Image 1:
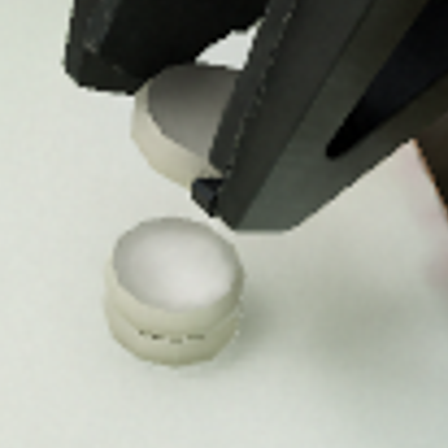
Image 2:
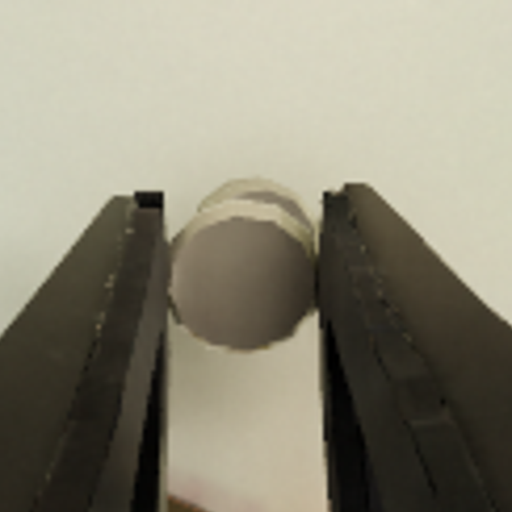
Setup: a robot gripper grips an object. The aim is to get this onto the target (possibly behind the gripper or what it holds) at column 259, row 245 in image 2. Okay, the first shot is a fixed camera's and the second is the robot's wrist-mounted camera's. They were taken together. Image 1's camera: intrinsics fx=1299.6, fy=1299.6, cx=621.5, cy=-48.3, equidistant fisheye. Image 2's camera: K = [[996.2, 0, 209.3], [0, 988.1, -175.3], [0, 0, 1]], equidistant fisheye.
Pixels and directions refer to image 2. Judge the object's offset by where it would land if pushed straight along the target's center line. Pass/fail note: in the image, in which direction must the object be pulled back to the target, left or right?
Right
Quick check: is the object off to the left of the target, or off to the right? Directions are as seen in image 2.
It's off to the left.
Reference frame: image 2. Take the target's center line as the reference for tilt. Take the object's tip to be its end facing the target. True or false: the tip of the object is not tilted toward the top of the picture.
False
